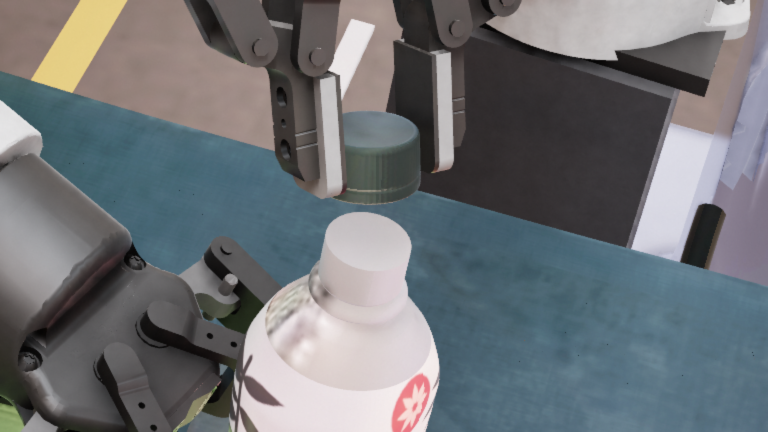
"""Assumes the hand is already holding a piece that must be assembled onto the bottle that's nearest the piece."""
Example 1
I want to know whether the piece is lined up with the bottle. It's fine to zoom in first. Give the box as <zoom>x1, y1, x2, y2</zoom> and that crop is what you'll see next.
<zoom>250, 100, 480, 330</zoom>
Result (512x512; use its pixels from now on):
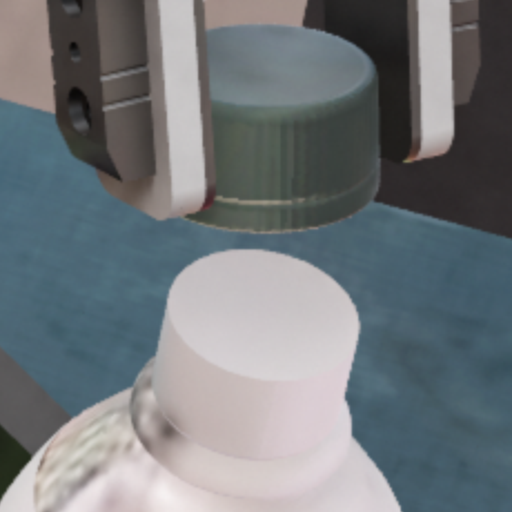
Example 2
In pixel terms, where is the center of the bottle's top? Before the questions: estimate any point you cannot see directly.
(263, 313)
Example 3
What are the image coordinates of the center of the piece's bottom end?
(261, 184)
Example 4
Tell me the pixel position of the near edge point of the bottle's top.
(250, 376)
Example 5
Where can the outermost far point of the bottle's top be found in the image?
(276, 252)
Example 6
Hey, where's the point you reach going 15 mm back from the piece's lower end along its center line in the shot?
(263, 82)
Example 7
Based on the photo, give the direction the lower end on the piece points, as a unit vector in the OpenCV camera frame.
[-0.02, 0.90, 0.44]
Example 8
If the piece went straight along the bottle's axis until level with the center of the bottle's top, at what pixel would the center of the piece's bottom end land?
(233, 318)
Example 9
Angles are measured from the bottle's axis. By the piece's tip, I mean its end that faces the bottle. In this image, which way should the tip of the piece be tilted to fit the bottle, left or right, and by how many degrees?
Left, 10 degrees
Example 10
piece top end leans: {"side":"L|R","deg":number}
{"side":"L","deg":10}
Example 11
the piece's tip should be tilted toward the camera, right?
no
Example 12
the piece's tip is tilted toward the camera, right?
yes
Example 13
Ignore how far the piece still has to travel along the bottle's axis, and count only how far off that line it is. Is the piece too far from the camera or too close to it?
Too close to the camera, by 2.3 mm.
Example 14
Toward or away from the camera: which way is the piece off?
Toward the camera
